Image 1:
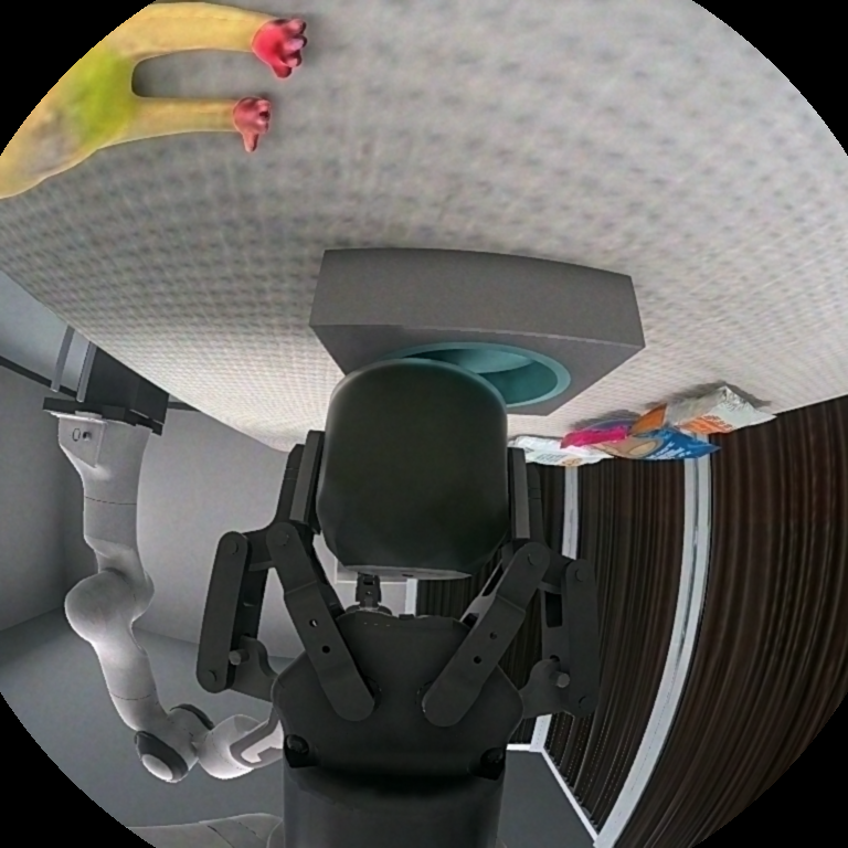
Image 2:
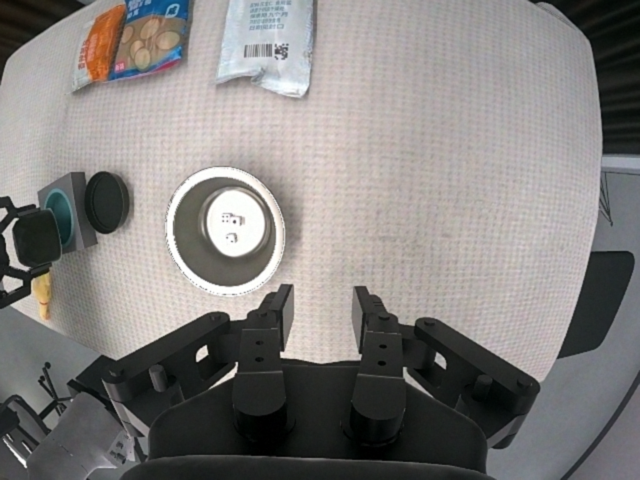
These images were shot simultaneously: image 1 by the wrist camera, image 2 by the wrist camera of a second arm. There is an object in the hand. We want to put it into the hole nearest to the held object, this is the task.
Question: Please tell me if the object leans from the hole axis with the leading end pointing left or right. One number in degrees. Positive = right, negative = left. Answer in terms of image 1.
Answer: -1

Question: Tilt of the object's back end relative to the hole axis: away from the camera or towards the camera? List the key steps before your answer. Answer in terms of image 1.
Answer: If it were straight, the object would be seen about 78° from end-on
It's seen about 59° from end-on
Its back end leans 78 - 59 = 19° towards the camera, so its leading end points away from the camera
Answer: towards

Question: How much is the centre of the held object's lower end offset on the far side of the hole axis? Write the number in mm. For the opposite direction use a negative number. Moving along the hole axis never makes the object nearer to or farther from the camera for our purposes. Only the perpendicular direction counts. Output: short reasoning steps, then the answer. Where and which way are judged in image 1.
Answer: Image 1: leading end at [417, 416], hole at [467, 384]
Image 2: leading end at [53, 234], hole at [57, 218]
Let g be the gap along the axis, d the offset away from image 1's camera, and s the offset to the right in image 1
s ≈ -21.1 mm
In image 1 it looks 14.1 mm out along the axis: 0.95 g + 0.3 d + 0.02 s = 14.1
In image 2 it looks 9.8 mm out along the axis: 0.83 g - 0.55 d + 0.07 s = 9.8
Solving: g = 14.7 mm, d = 1.7 mm
Answer: 1.7

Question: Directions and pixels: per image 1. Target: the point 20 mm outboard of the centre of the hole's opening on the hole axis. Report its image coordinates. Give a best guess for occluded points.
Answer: [466, 430]

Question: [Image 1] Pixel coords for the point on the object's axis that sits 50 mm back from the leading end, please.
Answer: [410, 532]

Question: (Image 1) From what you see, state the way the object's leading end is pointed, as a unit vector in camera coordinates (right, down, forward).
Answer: [0.04, -0.86, 0.50]

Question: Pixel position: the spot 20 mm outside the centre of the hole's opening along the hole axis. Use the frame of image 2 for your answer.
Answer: [47, 221]

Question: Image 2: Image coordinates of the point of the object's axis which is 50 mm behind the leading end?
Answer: [24, 242]

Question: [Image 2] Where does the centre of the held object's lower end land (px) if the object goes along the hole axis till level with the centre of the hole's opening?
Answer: [61, 232]

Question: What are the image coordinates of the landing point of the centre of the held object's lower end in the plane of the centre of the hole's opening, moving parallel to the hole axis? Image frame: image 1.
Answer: [419, 384]

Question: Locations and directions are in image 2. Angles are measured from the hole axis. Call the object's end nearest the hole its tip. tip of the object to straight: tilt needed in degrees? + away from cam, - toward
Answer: +19°
